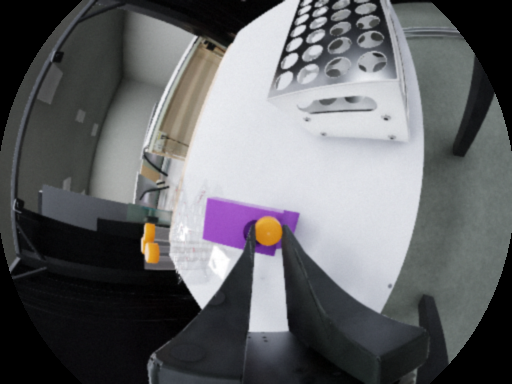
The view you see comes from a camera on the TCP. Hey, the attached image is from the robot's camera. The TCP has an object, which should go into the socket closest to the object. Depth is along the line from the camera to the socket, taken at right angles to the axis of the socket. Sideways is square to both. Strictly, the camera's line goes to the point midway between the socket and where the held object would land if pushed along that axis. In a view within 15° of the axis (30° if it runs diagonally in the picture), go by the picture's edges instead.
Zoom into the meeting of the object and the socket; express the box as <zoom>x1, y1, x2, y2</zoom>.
<zoom>220, 170, 320, 270</zoom>
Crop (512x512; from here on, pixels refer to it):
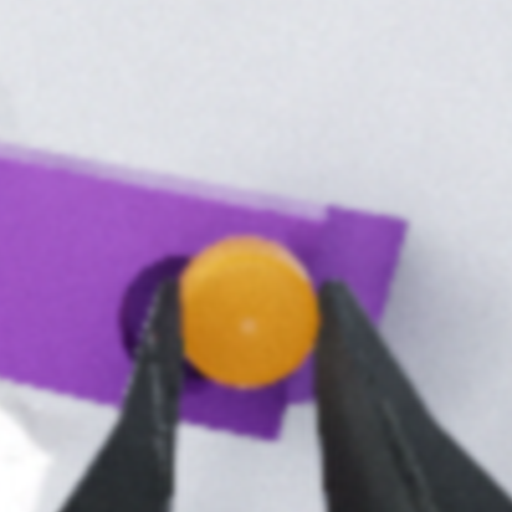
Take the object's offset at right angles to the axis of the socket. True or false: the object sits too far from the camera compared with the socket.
False
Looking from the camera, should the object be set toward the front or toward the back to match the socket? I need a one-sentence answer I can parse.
It should be set toward the back.
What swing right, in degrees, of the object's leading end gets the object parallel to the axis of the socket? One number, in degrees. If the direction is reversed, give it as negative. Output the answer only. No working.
10
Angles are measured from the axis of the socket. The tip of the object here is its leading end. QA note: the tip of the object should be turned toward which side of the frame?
Right
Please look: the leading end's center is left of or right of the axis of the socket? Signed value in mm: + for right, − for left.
6
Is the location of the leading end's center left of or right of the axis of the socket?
Right
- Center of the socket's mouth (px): (190, 325)
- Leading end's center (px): (244, 301)
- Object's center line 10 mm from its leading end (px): (248, 323)
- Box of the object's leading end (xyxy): [176, 236, 311, 363]
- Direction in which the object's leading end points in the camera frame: [0.01, -0.12, 0.99]
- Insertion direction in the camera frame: [0.16, -0.04, 0.99]
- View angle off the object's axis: 19 deg
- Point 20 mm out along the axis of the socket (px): (168, 362)
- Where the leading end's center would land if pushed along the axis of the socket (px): (246, 295)
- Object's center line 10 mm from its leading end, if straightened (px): (237, 318)
